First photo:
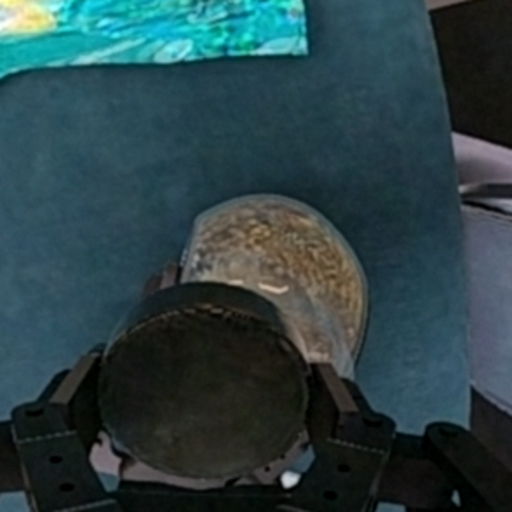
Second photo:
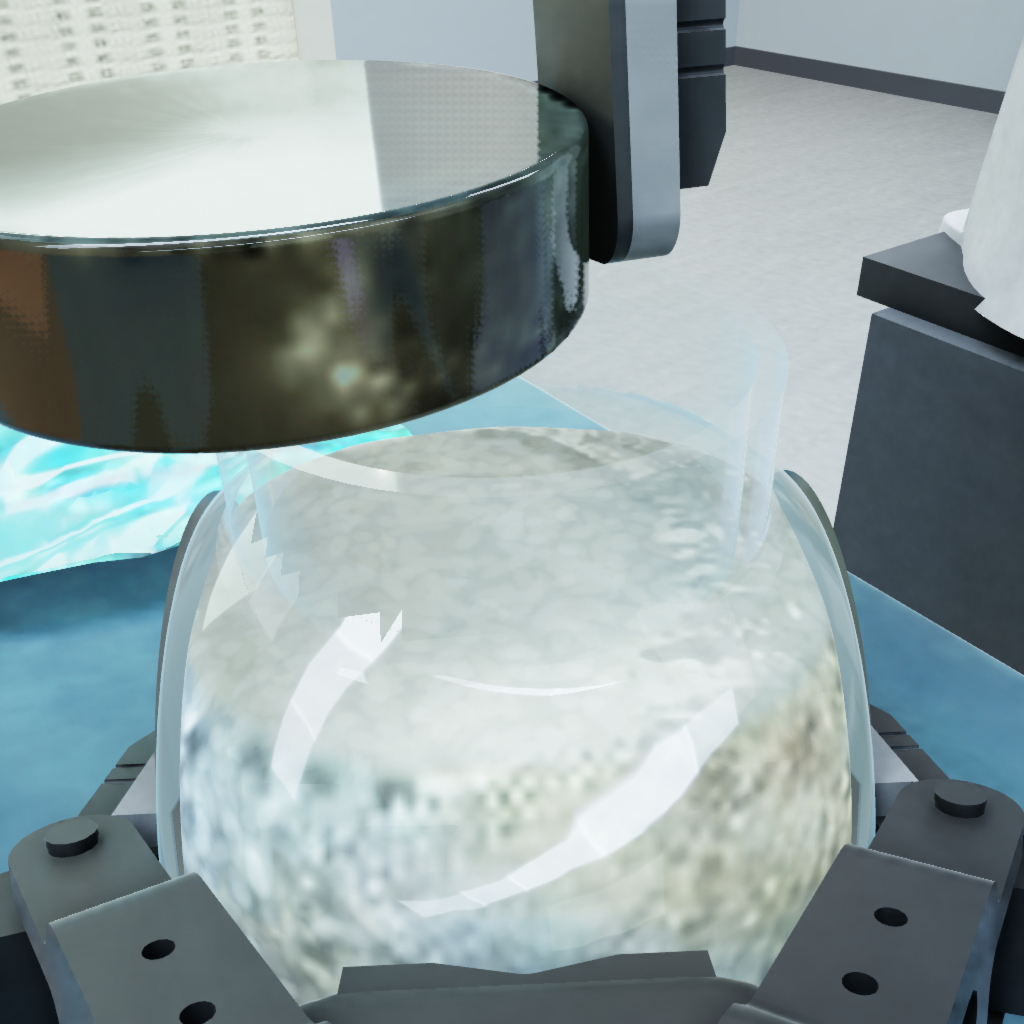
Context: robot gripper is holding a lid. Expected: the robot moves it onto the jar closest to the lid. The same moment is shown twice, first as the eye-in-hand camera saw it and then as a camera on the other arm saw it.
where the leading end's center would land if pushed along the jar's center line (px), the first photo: (206, 365)
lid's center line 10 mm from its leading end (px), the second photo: (260, 202)
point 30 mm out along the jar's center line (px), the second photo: (486, 34)
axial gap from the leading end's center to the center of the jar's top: 5 mm
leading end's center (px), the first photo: (206, 373)
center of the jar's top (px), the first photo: (268, 387)
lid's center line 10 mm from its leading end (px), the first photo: (205, 391)
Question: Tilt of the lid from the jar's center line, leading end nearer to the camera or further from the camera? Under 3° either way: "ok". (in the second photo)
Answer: ok
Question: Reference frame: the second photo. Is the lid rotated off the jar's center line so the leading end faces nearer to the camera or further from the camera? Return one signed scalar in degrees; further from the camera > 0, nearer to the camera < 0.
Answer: +0.6
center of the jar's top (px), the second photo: (495, 344)
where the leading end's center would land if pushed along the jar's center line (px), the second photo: (282, 340)
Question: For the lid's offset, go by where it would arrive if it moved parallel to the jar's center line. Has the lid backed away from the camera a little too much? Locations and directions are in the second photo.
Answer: Yes
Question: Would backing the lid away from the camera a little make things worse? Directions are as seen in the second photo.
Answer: Yes
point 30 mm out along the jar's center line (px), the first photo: (277, 447)
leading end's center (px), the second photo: (276, 297)
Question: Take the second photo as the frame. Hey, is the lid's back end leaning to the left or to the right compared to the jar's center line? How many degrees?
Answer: 0.6° left
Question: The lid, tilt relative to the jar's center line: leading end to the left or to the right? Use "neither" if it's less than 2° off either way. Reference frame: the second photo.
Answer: neither
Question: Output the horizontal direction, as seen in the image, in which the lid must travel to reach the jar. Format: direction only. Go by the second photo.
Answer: right
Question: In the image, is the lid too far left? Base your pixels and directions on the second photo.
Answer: Yes
